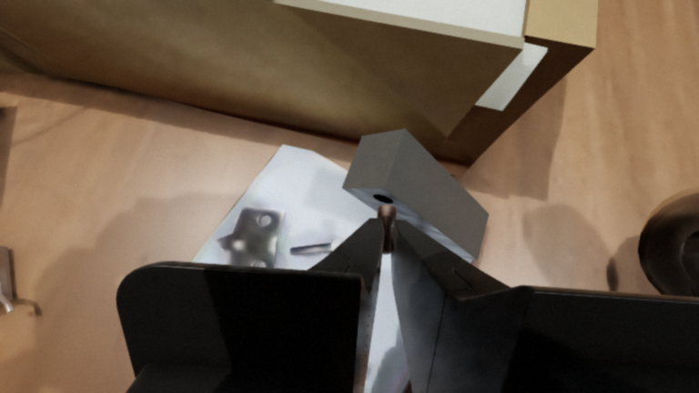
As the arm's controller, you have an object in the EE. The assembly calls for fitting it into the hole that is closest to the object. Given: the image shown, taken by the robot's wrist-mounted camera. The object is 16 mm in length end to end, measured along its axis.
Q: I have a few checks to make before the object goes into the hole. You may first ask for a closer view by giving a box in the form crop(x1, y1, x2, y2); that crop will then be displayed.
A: crop(320, 170, 420, 270)
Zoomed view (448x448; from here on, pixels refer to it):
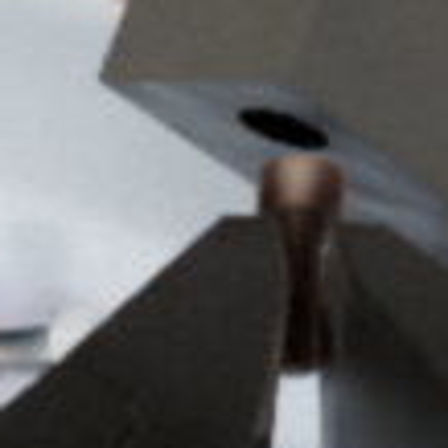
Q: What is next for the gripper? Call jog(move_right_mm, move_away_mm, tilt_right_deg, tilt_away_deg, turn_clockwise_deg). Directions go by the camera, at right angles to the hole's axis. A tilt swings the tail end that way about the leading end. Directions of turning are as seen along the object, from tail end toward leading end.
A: jog(-2.4, 0.4, -15, 6, 0)
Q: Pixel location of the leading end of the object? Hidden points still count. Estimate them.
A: (301, 168)
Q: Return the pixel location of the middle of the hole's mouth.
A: (283, 129)
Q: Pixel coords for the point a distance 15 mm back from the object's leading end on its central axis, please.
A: (292, 354)
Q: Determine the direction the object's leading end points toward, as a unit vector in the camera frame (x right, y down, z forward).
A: [0.09, -0.91, 0.40]
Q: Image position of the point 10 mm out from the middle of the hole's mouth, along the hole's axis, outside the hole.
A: (242, 244)
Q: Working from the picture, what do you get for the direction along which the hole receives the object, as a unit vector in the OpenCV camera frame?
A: [0.34, -0.90, 0.28]
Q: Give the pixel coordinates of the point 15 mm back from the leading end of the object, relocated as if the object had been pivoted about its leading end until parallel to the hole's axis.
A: (239, 347)
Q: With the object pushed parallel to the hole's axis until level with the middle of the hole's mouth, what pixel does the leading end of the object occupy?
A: (312, 137)
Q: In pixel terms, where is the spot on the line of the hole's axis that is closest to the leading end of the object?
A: (272, 160)
